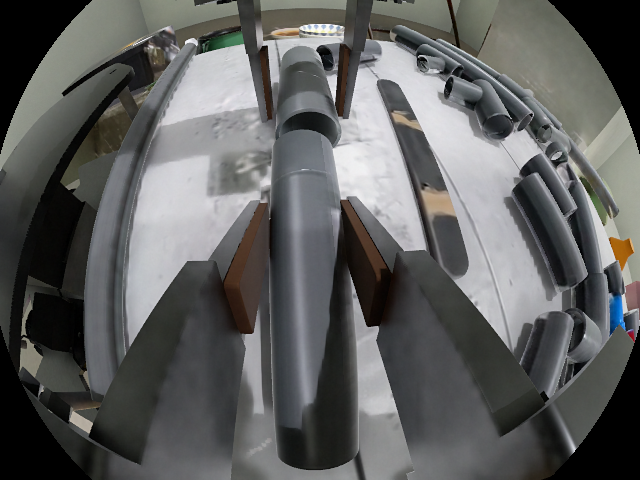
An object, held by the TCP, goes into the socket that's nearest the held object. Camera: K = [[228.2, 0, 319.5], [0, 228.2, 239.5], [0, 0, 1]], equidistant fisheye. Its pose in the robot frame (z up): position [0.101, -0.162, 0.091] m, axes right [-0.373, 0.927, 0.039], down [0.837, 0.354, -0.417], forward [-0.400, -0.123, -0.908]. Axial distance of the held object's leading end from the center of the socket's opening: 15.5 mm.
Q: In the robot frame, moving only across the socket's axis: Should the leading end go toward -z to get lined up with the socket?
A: yes
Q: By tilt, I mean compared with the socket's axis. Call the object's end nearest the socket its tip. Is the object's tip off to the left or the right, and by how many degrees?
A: The right, 2°
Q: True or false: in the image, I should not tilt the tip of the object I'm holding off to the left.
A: False
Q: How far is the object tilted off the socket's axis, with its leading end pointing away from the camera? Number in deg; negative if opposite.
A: -1
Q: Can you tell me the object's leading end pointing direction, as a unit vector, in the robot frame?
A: [-0.90, -0.43, 0.04]
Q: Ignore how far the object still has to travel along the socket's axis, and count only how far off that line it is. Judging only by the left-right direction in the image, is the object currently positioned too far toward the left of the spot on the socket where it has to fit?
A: Yes
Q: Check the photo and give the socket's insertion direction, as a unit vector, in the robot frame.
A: [-0.89, -0.46, 0.02]
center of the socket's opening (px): (308, 134)
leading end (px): (302, 152)
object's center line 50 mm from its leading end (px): (306, 261)
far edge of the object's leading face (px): (304, 170)
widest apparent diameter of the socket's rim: 59 px
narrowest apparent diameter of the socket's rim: 43 px
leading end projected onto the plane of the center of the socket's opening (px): (300, 130)
